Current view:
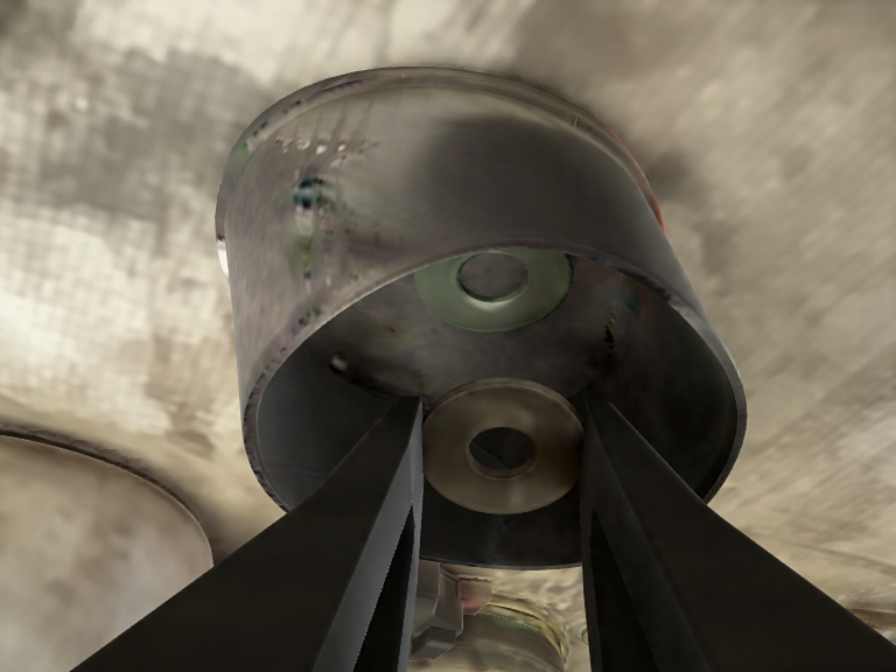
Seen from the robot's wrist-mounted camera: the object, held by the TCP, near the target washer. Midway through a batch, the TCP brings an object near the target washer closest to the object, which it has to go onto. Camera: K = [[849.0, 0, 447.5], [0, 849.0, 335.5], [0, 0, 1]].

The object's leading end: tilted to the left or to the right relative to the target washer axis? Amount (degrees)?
right, 1°
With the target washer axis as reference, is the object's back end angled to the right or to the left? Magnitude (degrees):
left, 1°
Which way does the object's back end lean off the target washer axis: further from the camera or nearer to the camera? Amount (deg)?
nearer, 13°
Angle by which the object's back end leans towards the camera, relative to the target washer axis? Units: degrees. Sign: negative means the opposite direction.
13
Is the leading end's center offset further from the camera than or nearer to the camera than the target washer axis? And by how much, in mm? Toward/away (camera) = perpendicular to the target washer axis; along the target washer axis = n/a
further, 0.2 mm
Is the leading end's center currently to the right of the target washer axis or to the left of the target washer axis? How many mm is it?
right, 0.4 mm
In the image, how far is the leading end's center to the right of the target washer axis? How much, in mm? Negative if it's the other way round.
0.4
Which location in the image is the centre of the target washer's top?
(493, 278)
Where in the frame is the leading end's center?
(501, 444)
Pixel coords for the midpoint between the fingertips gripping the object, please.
(502, 433)
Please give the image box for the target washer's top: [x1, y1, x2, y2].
[413, 216, 573, 333]
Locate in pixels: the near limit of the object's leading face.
(500, 375)
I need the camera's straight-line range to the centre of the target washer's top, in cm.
14.1 cm
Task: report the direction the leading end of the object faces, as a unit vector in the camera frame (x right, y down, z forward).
[0.05, -0.56, 0.83]
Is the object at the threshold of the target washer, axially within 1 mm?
no
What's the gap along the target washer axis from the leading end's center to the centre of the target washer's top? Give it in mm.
33.3 mm
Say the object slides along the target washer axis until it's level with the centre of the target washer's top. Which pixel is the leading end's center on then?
(496, 279)
